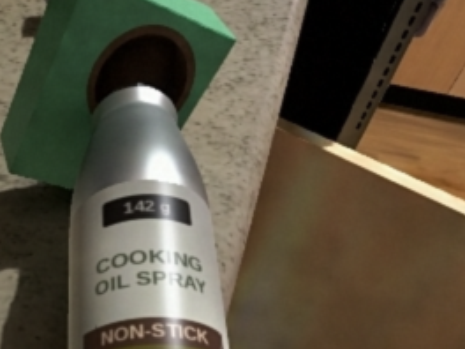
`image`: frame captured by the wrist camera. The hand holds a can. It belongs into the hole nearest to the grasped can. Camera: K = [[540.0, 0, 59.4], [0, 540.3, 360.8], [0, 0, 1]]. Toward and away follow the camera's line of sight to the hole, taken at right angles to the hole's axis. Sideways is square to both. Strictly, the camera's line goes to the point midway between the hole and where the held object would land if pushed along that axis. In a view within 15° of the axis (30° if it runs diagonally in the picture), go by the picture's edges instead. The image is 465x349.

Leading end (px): x=132, y=108
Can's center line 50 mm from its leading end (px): x=137, y=197
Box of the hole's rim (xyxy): [94, 34, 187, 130]
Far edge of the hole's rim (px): x=159, y=120
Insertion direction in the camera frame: [-0.20, -0.80, 0.57]
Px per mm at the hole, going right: 2.5
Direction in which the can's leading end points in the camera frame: [0.02, -0.90, 0.44]
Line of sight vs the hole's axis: 34°
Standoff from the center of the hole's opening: 4.2 mm
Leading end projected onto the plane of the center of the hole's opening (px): x=129, y=102
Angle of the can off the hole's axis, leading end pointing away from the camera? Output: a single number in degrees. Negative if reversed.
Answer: -1
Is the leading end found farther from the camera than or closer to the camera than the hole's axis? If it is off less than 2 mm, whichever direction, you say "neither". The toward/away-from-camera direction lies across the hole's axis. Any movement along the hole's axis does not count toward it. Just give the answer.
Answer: Farther
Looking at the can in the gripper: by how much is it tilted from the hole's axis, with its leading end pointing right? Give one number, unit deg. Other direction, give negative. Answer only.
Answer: 15
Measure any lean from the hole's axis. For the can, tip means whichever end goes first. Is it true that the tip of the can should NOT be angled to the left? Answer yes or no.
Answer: no
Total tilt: 15°
